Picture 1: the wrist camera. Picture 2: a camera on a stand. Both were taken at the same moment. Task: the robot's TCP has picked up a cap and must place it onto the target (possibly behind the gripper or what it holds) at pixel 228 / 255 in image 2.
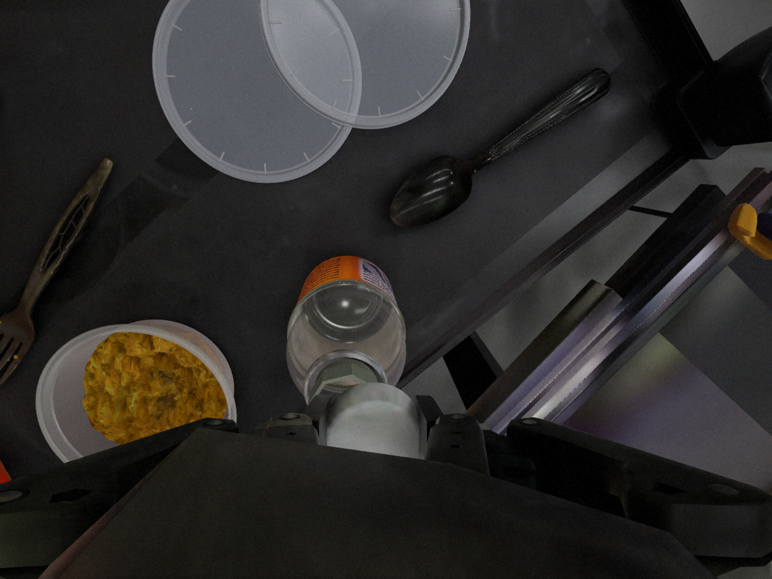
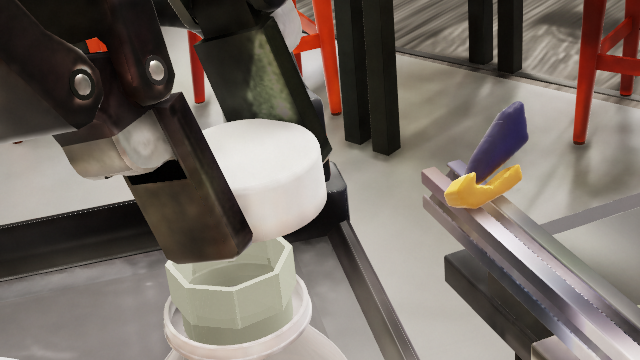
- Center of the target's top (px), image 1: (346, 408)
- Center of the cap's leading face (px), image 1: (372, 424)
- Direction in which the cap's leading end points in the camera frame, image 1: [-0.05, -0.28, 0.96]
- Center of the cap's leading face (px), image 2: (252, 203)
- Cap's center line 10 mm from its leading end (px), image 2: (246, 165)
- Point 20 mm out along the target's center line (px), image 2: (216, 178)
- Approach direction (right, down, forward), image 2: [0.09, 0.87, 0.48]
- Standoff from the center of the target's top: 8.6 mm
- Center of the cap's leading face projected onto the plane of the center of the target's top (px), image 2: (257, 234)
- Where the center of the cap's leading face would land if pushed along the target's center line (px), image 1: (371, 411)

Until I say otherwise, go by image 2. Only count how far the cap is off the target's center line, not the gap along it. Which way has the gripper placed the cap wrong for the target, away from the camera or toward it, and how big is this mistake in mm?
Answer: Away from the camera, 7.0 mm.

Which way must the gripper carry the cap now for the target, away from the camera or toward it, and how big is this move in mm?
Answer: Toward the camera, 7.0 mm.

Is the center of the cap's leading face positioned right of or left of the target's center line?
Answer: Right

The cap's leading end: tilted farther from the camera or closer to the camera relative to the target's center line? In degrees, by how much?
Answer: Farther, 1 degree

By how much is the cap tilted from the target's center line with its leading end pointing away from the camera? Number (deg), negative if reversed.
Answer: 1
